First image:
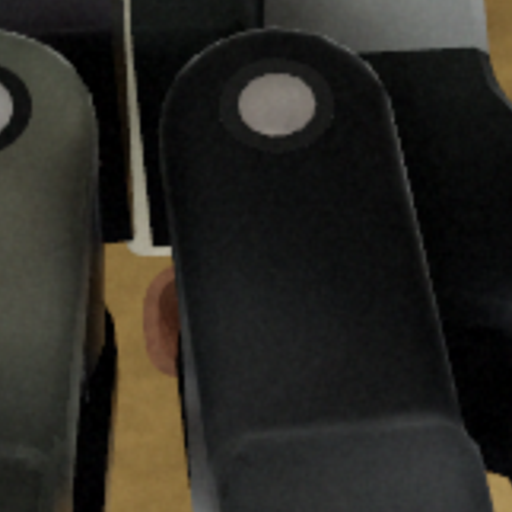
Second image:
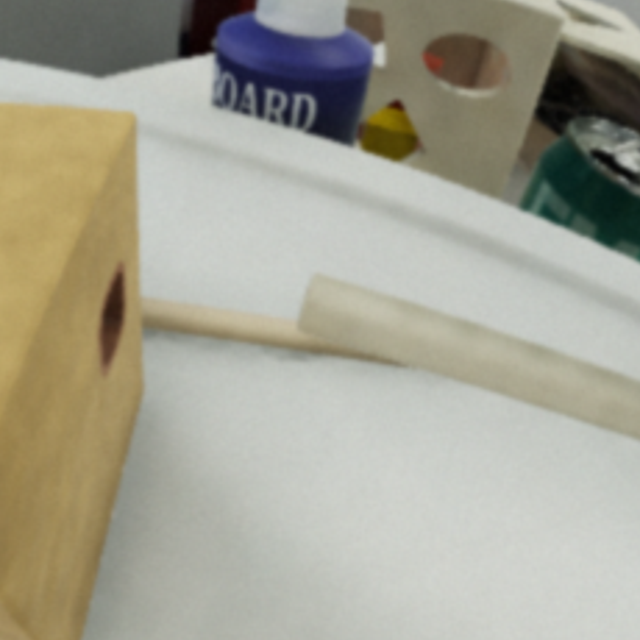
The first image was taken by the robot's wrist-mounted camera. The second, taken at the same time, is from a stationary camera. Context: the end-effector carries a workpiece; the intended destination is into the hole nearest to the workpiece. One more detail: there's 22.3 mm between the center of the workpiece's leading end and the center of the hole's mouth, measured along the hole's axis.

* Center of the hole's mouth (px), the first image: (215,313)
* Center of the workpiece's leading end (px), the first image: (161,228)
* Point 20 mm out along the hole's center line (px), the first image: (161,172)
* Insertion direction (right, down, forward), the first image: [0.23, 0.66, 0.71]
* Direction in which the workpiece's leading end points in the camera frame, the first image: [0.03, 0.70, 0.72]
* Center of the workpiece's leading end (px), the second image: (304,300)
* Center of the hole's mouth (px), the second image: (113,319)
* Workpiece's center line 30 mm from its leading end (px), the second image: (551,380)
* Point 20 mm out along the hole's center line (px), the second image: (275,343)
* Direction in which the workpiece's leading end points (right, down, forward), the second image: [-0.94, -0.30, 0.16]
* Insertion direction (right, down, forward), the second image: [-0.99, -0.15, 0.03]
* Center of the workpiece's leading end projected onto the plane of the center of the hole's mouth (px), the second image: (110,272)
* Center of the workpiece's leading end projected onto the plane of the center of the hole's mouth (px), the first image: (222,384)
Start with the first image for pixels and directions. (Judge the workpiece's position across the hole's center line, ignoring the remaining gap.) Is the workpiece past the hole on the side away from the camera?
No
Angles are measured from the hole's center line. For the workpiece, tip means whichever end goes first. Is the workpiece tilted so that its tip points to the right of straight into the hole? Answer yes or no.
no
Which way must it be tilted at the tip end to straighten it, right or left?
right
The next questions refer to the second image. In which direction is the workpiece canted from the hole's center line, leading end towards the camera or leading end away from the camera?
Away
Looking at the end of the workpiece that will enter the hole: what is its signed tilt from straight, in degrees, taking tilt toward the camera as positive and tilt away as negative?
-8°
